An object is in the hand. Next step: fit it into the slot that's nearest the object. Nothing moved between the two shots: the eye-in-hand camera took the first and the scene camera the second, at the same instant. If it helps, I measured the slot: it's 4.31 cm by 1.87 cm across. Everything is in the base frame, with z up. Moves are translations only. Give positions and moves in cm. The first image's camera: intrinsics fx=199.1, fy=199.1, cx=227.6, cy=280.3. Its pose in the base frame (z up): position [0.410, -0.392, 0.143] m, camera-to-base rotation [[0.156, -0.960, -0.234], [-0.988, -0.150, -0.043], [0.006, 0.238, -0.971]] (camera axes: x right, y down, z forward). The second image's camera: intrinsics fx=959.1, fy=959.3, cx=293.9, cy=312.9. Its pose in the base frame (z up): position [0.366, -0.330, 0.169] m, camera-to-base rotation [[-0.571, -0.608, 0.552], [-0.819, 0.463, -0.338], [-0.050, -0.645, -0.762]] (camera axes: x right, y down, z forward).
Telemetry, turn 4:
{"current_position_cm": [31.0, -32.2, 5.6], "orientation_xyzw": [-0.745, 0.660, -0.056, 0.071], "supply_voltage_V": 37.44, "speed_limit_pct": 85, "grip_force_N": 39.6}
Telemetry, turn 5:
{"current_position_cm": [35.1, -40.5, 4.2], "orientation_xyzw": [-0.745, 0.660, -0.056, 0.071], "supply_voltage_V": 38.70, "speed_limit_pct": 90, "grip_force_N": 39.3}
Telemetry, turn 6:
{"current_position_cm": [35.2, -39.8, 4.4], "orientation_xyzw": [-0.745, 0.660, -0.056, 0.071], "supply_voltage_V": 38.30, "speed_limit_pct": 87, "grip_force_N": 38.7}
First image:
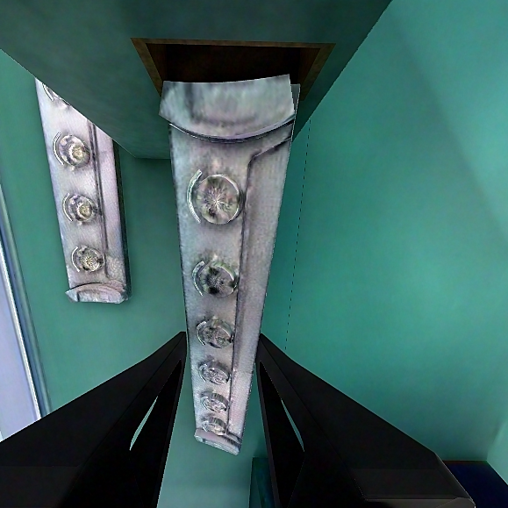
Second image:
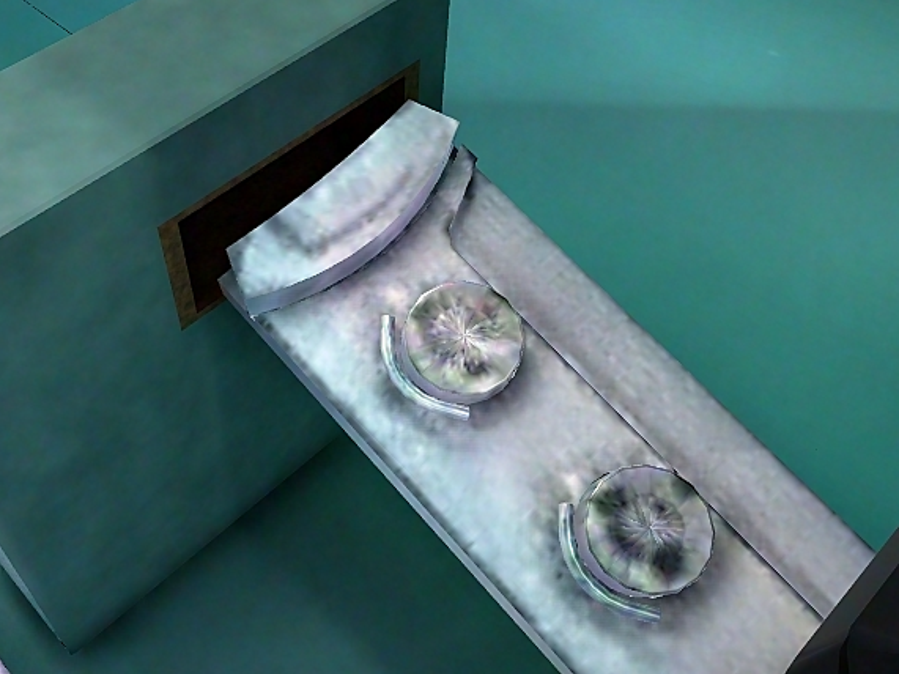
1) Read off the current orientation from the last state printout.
[-0.745, 0.660, -0.056, 0.071]

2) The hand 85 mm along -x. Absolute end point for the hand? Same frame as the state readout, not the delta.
[26.7, -39.8, 4.4]

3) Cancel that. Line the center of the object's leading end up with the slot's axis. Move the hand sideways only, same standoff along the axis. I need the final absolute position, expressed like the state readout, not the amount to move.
[35.2, -39.9, 4.0]
